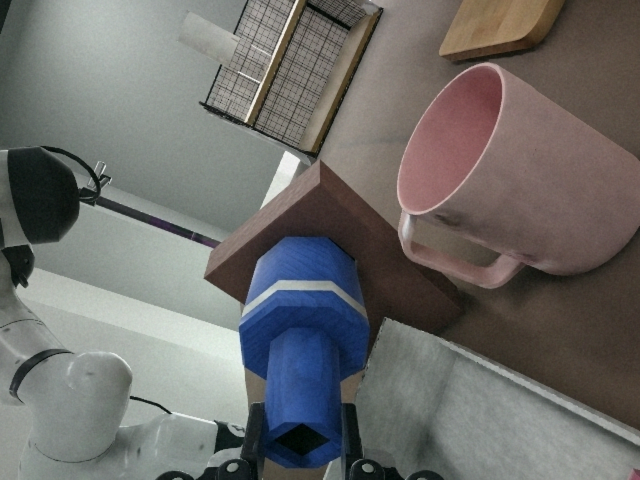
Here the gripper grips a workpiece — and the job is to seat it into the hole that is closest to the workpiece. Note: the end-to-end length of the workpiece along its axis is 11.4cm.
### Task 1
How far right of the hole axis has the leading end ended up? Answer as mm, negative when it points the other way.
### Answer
-0.6
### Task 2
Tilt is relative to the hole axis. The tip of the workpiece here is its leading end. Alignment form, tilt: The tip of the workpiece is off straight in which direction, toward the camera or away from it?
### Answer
The tip is off straight by 5° away from the camera.
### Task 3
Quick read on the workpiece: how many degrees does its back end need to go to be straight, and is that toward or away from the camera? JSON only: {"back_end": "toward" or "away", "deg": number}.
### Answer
{"back_end": "away", "deg": 5}
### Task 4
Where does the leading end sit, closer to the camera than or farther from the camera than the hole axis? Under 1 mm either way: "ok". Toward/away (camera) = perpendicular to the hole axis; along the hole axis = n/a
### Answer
closer
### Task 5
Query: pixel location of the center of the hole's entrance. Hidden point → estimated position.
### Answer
(307, 275)
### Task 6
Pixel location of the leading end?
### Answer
(306, 275)
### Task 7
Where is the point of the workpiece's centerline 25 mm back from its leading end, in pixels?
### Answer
(305, 302)
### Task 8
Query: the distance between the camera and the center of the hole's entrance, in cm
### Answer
28.8 cm
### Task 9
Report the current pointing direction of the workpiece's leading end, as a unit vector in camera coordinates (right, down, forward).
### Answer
[-0.01, -0.56, 0.83]
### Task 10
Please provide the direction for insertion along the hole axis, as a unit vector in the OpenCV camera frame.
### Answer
[-0.01, -0.63, 0.78]
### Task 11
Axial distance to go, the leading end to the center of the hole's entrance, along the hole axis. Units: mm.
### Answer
3.4 mm
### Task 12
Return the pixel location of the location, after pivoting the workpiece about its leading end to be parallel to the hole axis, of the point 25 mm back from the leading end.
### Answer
(305, 305)
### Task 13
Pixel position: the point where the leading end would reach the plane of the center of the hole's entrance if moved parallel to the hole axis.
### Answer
(306, 272)
